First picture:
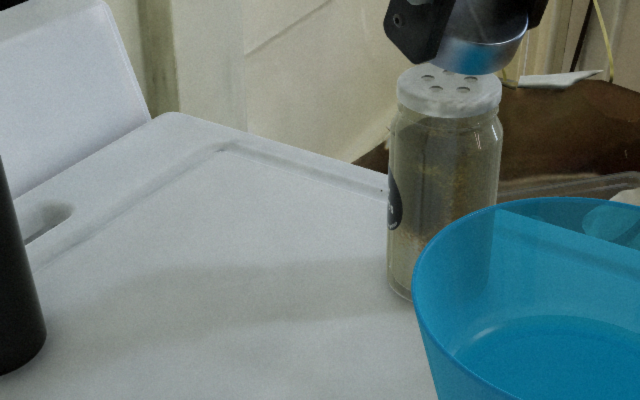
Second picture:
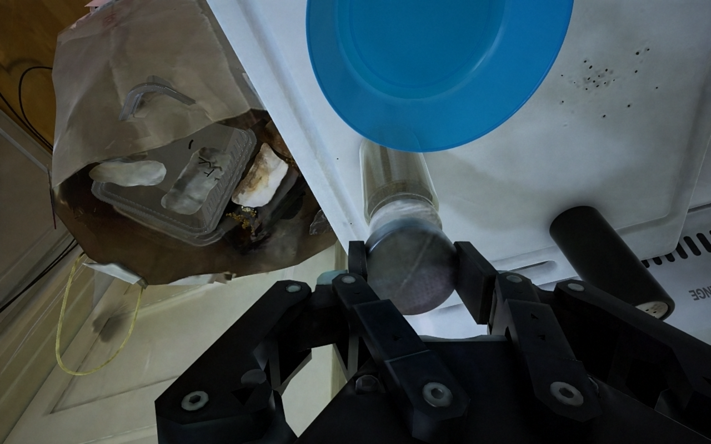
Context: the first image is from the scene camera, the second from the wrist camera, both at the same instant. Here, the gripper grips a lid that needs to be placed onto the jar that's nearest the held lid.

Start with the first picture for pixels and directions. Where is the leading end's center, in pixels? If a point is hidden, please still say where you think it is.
[455, 33]
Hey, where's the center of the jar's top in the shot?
[449, 81]
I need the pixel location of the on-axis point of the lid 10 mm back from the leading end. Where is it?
[464, 11]
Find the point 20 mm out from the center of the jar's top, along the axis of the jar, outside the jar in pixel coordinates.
[452, 30]
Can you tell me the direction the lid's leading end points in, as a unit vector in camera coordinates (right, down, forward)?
[-0.21, 0.63, 0.75]
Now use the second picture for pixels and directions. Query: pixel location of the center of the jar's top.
[405, 234]
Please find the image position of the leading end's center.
[406, 260]
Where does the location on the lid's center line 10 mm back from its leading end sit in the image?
[410, 269]
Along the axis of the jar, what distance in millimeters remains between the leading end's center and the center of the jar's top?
18.0 mm
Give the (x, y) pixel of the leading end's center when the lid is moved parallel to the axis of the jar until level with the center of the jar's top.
[401, 235]
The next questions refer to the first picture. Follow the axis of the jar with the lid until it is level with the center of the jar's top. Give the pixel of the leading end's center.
[452, 79]
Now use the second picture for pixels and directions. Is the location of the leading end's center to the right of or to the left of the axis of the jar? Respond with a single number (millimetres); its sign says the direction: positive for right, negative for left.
-2.2
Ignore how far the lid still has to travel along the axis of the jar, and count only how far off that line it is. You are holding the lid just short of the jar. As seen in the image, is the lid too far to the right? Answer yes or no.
No
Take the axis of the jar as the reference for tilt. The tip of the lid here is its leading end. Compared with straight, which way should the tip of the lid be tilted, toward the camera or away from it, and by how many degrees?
Toward the camera, 21°
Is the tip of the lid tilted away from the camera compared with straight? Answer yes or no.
yes
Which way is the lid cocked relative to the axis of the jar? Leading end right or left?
Left
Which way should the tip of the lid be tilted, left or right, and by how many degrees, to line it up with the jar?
Right, 5 degrees
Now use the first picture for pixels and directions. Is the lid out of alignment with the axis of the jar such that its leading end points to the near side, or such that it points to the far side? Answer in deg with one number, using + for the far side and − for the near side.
16
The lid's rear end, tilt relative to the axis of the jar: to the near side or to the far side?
Near side
